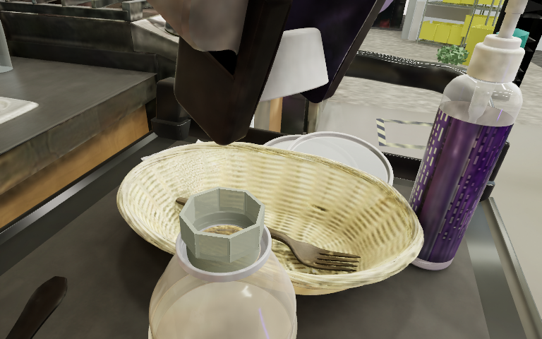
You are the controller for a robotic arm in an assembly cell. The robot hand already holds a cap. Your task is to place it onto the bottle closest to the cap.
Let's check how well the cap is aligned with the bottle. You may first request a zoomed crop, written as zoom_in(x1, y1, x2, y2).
zoom_in(130, 40, 380, 290)
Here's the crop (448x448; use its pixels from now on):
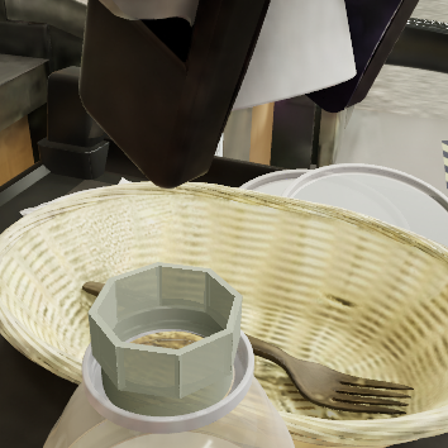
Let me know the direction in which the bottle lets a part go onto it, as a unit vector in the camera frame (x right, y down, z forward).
[-0.05, 0.85, 0.52]
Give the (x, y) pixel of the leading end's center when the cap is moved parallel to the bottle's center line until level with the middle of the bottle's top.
(236, 305)
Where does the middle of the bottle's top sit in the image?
(167, 303)
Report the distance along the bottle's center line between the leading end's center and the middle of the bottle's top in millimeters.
40.4 mm
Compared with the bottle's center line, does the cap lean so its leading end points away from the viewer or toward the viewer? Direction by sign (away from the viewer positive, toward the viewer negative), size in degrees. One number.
-15.0
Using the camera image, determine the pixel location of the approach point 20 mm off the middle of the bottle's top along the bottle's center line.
(164, 209)
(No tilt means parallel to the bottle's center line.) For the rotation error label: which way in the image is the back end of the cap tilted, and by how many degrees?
Left, 13.4°
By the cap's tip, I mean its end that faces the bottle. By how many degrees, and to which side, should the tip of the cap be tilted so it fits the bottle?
13.4° to the left
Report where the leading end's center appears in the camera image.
(245, 97)
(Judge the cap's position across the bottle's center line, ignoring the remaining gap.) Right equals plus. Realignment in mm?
-13.0 mm
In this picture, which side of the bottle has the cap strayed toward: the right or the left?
It has strayed toward the right.
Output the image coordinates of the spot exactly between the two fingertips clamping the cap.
(232, 107)
